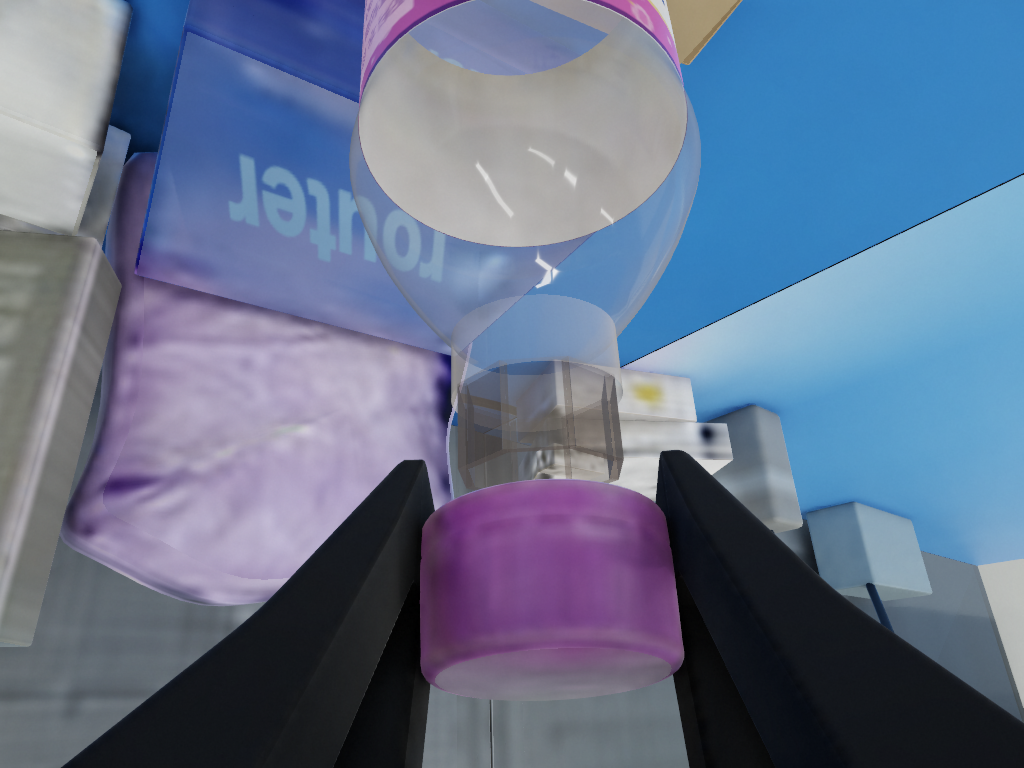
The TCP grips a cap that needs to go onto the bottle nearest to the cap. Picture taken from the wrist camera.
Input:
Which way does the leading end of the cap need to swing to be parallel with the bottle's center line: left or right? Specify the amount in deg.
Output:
0°
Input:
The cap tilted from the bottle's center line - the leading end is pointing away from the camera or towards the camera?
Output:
Away
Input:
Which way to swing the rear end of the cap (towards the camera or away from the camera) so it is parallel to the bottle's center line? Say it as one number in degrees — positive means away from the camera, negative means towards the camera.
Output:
9
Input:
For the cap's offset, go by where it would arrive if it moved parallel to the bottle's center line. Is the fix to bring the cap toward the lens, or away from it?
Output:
Away from the lens, 10.6 mm.
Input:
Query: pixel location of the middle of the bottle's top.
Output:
(541, 474)
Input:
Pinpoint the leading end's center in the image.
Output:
(543, 532)
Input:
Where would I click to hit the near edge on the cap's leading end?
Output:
(539, 477)
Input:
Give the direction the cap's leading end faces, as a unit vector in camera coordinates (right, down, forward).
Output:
[-0.04, -0.82, 0.57]
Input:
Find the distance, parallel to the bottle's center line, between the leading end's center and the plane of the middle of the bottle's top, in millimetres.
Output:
10.9 mm
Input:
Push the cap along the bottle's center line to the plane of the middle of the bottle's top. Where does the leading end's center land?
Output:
(538, 449)
